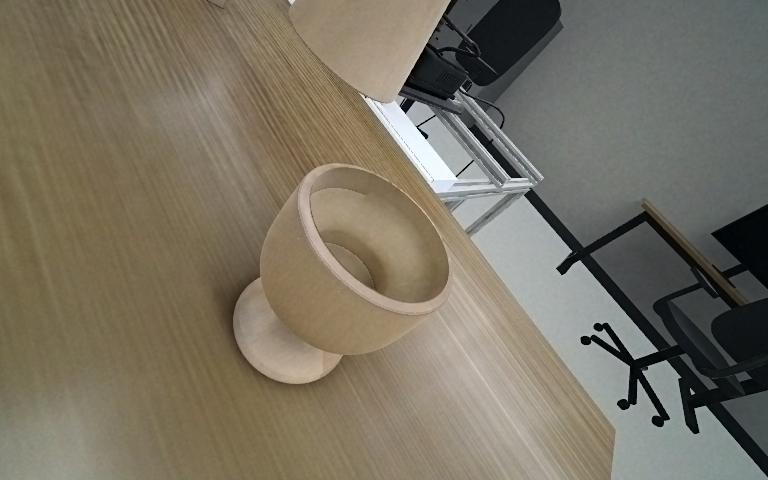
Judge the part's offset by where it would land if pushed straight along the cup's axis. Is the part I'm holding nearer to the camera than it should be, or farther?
It's farther than it should be.

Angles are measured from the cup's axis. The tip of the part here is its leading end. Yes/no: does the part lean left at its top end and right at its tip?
no

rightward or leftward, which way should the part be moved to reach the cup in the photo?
rightward

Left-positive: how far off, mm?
29.5 mm

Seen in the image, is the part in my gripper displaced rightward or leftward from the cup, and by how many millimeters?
Leftward, 29.5 mm
